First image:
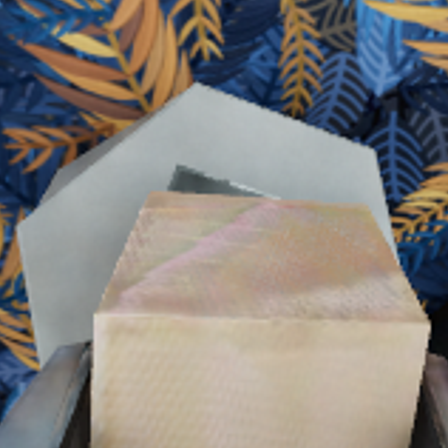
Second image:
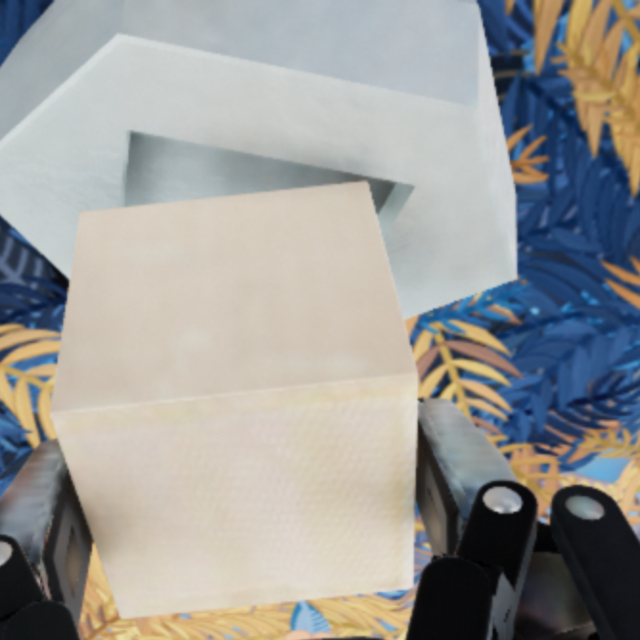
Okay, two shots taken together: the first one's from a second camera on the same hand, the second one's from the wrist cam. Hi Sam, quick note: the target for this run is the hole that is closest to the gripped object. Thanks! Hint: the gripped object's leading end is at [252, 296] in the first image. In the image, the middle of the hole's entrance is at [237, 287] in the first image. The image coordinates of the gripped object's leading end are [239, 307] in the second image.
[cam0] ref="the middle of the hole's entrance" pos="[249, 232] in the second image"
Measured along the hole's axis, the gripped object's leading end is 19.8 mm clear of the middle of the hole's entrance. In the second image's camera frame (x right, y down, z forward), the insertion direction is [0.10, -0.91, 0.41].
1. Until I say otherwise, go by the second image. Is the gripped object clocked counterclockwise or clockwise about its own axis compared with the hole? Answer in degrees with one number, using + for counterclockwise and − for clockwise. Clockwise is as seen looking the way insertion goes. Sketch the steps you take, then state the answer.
Across its leading end, its midline runs from [108, 321] to [369, 293]
Matched to the hole, that would run from [106, 292] to [365, 321]
So it's rolled about 16° counterclockwise
So: 16
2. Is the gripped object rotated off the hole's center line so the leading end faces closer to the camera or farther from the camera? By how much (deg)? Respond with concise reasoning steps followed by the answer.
If it were straight, the gripped object would be seen about 64° from end-on
It's seen about 39° from end-on
Its back end leans 64 - 39 = 25° closer to the camera, so its leading end points farther from the camera
So: 25 deg farther
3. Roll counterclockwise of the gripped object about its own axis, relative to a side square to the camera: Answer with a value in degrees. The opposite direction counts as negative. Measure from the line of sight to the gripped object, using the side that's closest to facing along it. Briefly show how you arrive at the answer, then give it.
Across its leading end, its midline runs from [108, 321] to [369, 293]
Square to the camera, that would run from [107, 315] to [369, 299]
So it's rolled about 3° counterclockwise
So: 3
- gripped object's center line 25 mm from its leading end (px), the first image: [253, 352]
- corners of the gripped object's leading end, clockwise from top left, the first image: [149, 190], [368, 203], [341, 388], [139, 387]
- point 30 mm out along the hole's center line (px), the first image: [260, 301]
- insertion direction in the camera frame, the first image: [-0.36, 0.14, 0.92]
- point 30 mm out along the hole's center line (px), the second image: [234, 348]
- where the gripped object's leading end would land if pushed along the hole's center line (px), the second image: [248, 231]
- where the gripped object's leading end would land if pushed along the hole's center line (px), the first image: [237, 287]
